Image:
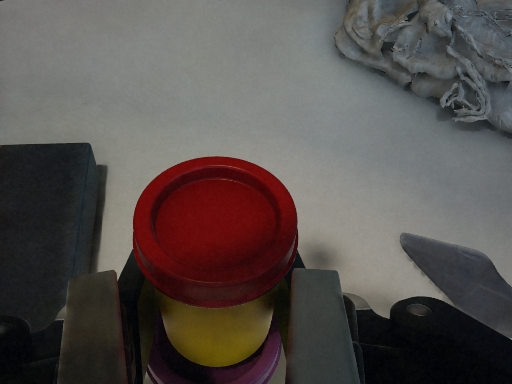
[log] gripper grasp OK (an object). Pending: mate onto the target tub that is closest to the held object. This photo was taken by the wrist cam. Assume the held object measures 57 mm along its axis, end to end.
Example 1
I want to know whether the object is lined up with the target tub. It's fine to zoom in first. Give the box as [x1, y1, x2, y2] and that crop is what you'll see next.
[70, 84, 370, 384]
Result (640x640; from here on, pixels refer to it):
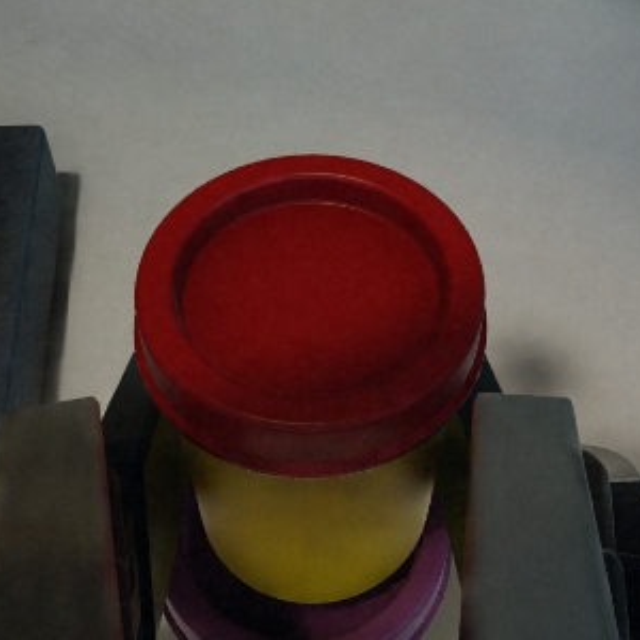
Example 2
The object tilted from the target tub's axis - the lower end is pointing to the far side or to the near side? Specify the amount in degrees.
1.1° to the far side
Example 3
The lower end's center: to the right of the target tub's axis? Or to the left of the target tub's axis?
Right
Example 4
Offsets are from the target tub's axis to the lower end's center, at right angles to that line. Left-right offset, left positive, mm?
-2 mm
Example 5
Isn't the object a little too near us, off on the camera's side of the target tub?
No
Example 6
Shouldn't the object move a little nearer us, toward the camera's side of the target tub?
Yes
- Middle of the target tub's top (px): [302, 518]
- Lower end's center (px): [315, 495]
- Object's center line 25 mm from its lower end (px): [314, 414]
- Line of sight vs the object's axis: 26.7°
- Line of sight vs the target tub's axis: 26.6°
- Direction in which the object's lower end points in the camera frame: [-0.05, 0.65, 0.76]
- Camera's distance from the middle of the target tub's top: 17.7 cm
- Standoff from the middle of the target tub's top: 1 mm
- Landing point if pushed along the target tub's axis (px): [315, 499]
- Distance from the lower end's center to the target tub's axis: 4 mm
